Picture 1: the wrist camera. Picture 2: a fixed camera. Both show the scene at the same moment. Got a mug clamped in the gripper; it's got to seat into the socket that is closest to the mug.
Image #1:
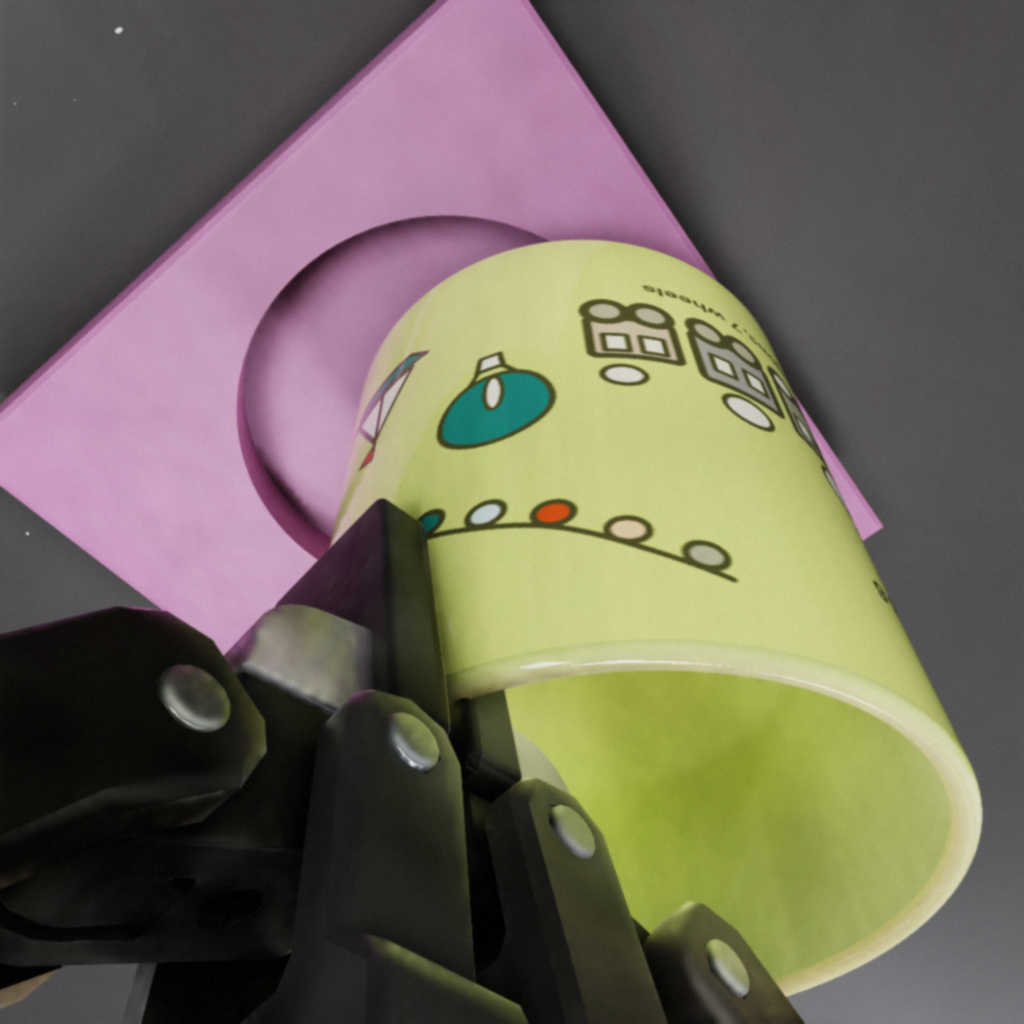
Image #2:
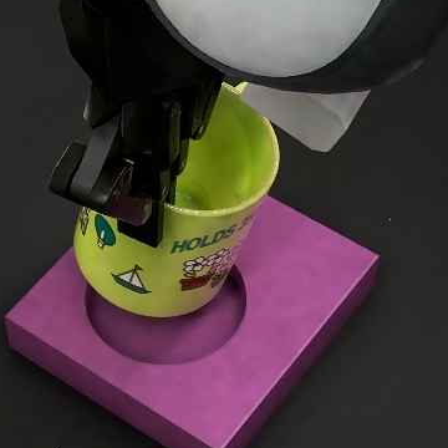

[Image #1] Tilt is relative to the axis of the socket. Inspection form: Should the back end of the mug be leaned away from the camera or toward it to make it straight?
The back end should be leaned 9° toward the camera.
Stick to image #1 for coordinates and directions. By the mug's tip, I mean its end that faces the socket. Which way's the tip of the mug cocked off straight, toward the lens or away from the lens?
Toward
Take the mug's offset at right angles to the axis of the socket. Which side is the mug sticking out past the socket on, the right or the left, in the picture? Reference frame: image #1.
right
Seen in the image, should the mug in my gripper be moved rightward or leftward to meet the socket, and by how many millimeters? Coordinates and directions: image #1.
Leftward, 23.2 mm
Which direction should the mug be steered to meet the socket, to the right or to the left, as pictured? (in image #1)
It should be steered to the left.
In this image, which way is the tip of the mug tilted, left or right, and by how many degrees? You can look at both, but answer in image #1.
Right, 9 degrees
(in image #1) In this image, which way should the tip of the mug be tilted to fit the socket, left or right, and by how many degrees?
Left, 9 degrees
